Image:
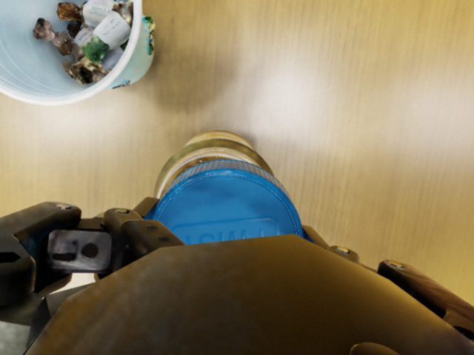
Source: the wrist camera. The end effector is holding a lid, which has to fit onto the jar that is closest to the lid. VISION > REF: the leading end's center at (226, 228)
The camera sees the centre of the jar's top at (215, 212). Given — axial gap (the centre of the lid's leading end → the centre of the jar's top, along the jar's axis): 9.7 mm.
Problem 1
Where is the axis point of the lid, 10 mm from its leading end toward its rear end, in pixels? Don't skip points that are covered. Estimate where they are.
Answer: (225, 236)
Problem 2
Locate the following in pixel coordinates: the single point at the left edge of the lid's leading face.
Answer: (154, 227)
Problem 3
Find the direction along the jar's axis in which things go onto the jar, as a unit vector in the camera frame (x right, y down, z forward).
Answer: [-0.04, -0.19, 0.98]
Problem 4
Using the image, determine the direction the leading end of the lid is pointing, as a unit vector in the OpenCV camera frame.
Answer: [-0.02, -0.24, 0.97]
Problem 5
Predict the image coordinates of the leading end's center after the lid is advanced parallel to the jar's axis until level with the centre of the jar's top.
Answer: (226, 222)
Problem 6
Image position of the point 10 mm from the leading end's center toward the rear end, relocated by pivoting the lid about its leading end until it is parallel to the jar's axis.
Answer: (226, 235)
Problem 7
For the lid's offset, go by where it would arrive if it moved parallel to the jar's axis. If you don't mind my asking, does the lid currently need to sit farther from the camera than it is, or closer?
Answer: closer
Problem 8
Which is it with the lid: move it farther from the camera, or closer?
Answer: Move it closer to the camera, 6 mm.
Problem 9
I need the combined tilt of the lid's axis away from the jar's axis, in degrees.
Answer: 3
